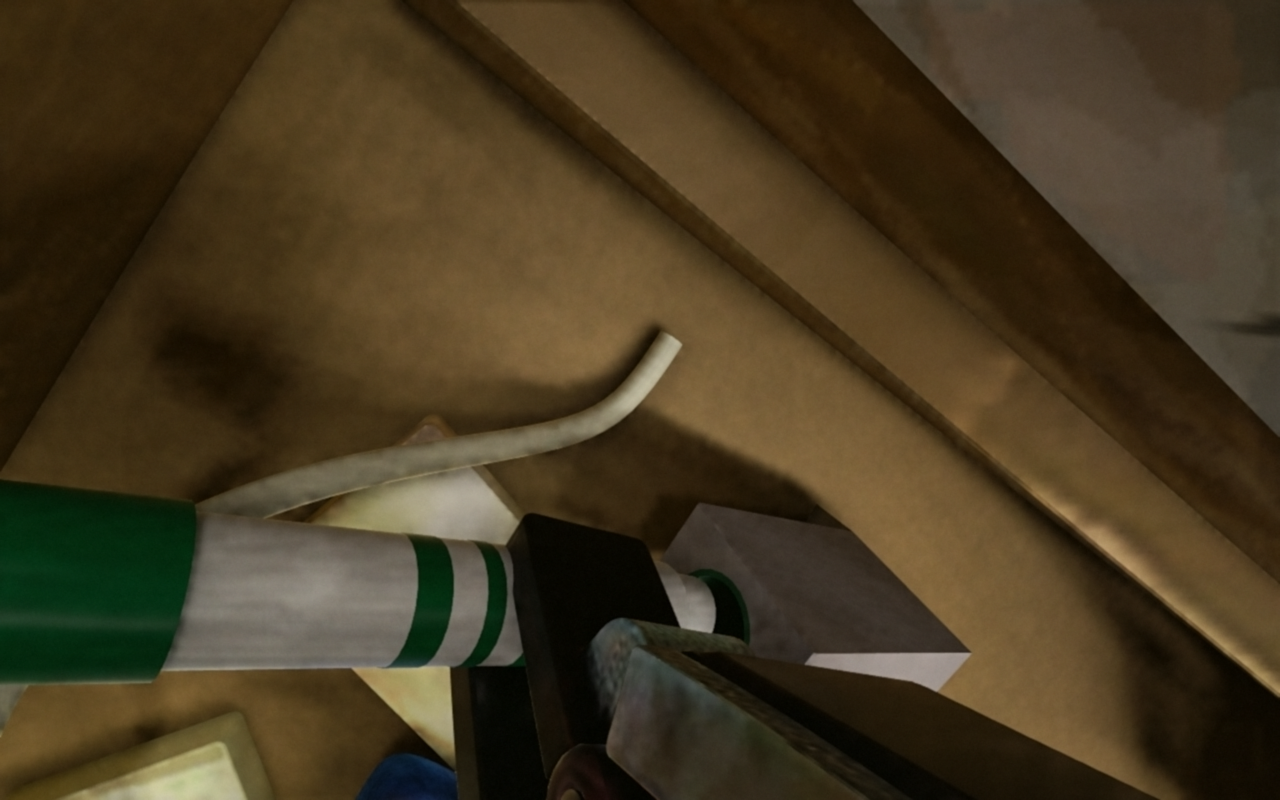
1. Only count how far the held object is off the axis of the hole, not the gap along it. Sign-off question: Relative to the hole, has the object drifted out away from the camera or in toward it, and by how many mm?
Out away from the camera, 1 mm

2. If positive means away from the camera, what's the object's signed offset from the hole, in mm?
+1 mm

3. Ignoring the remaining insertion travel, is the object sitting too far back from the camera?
Yes.

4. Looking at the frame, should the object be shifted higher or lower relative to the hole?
Lower

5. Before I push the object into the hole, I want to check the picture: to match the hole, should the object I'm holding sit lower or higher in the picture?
lower

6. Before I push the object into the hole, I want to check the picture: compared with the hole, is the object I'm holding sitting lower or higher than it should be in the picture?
higher
